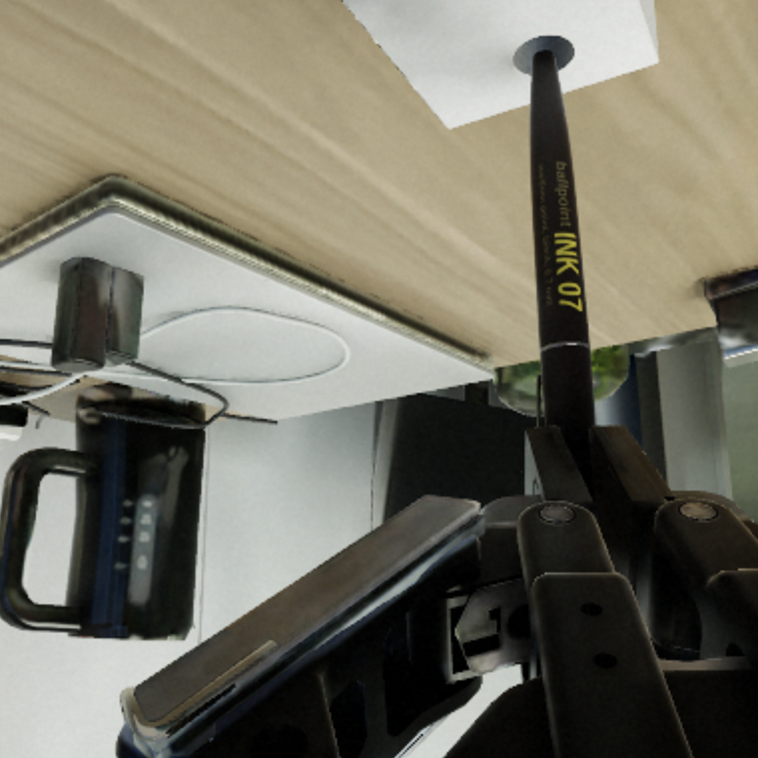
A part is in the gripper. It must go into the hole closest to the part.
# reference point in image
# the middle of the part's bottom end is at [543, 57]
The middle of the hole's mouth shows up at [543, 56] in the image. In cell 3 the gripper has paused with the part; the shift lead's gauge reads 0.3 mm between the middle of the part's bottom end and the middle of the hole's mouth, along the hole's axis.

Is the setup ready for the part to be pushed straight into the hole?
Yes. It's lined up and straight, so slide it straight in.
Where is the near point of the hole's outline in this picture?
[542, 35]
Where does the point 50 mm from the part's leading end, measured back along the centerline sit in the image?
[557, 250]
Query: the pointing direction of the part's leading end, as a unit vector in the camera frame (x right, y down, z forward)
[-0.01, -0.97, 0.24]
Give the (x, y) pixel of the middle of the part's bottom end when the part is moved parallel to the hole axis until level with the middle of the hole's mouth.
[543, 56]
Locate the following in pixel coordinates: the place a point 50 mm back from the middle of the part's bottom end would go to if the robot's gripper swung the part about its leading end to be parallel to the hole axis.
[552, 251]
